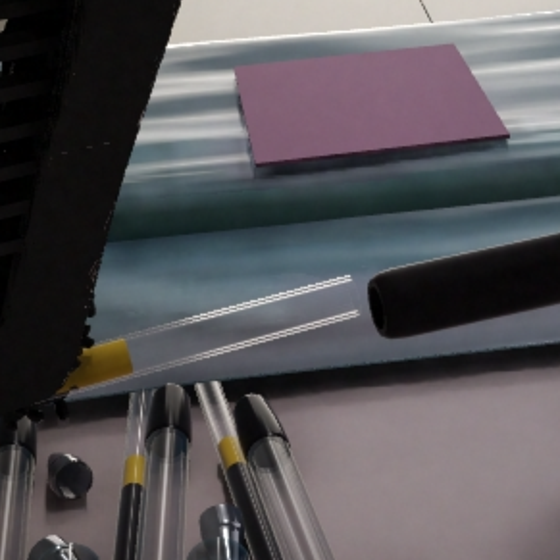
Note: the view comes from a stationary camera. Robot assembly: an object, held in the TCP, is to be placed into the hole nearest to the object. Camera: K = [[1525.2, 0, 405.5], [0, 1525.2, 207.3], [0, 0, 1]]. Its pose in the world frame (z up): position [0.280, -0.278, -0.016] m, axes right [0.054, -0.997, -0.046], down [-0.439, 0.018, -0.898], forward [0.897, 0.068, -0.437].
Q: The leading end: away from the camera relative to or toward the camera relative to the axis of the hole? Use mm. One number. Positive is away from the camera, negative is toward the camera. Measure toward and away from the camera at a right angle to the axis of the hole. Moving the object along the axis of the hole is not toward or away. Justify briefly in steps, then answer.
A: Leading end at (354, 295), hole at (378, 307)
Gap along the axis ≈ 2.4 mm
Pushed straight in, it lands at (370, 291)
Its miss has a component of 3.0 px away from the camera
Scale that way ≈ 1.81 px/mm
Offset = 3.0 / 1.81 = 1.7 mm
=> 1.7
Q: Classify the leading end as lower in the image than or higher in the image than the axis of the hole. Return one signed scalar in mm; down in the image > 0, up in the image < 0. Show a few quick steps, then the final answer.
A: Leading end at (354, 295), hole at (378, 307)
Gap along the axis ≈ 2.4 mm
Pushed straight in, it lands at (370, 291)
Its miss has a component of 18.1 px up in the image
Scale that way ≈ 7.43 px/mm
Offset = 18.1 / 7.43 = 2.4 mm
=> -2.4
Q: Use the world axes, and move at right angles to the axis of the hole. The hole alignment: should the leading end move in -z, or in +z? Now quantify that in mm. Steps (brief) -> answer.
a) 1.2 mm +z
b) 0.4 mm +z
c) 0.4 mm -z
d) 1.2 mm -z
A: Move down in the image ≈ 2.4 mm, along [-0.46, -0.24, -0.86]
Move away from the camera ≈ -1.7 mm, along [0.79, 0.32, -0.52]
z: 2.4 × -0.86 + -1.7 × -0.52 = -1.2 mm
=> d
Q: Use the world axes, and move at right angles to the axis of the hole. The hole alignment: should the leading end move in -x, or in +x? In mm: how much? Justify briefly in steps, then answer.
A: Move down in the image ≈ 2.4 mm, along [-0.46, -0.24, -0.86]
Move away from the camera ≈ -1.7 mm, along [0.79, 0.32, -0.52]
x: 2.4 × -0.46 + -1.7 × 0.79 = -2.4 mm
=> -x, 2.4 mm
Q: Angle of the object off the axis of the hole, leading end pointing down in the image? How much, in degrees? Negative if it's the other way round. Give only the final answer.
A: 0
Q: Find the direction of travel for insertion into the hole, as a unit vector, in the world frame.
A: [0.40, -0.91, 0.05]
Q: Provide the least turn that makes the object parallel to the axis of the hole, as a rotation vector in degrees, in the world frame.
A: [0, 0, 0]
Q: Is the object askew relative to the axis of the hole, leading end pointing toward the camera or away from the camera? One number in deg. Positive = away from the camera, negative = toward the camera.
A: 0
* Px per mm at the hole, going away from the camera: 1.8
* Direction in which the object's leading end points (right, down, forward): [0.93, -0.24, 0.27]
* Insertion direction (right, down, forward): [0.93, -0.23, 0.28]
